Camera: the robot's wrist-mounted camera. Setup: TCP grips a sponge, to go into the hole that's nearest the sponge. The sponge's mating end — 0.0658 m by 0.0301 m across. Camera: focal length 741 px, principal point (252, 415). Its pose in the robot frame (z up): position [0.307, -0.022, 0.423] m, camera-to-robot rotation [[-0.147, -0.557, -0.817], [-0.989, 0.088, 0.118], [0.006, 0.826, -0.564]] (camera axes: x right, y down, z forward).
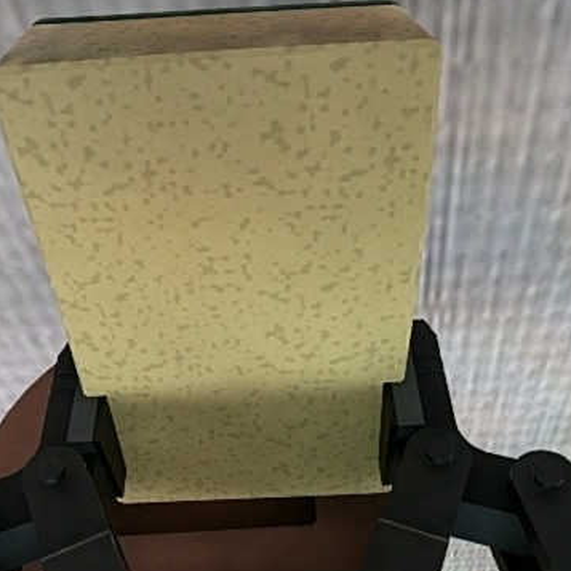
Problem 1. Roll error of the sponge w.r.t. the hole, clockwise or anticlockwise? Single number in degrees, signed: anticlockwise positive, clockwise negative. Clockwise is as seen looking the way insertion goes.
1
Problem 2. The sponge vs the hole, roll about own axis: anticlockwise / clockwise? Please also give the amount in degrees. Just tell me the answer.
Anticlockwise, 1°
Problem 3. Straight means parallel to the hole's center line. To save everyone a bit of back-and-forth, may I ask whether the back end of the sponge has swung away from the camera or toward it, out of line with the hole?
Away
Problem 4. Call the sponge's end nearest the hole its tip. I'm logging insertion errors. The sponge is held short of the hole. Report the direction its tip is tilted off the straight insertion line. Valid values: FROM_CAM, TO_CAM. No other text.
TO_CAM
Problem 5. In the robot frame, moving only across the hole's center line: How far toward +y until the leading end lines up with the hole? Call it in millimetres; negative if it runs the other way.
18.5
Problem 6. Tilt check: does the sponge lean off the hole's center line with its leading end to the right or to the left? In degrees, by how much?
Left, 8°
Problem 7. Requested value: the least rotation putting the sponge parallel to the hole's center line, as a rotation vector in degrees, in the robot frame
[0, -12, 4]
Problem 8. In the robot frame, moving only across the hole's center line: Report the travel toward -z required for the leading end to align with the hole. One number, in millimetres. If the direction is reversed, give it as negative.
-2.2
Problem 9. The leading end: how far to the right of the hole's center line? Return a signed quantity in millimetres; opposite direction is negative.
18.3
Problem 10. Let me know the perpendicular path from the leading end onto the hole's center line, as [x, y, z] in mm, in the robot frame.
[0.0, 18.5, 2.2]
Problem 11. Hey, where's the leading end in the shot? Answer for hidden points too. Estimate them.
(253, 454)
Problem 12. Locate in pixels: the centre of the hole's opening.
(184, 477)
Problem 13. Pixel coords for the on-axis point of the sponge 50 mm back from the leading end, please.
(236, 284)
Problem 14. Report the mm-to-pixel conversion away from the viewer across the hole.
3.3
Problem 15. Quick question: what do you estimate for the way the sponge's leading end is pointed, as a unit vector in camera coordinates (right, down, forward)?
[0.07, 0.72, 0.69]
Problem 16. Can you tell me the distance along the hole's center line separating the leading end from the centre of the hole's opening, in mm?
4.5 mm
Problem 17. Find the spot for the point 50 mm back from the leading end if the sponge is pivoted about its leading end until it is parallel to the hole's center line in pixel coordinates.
(215, 321)
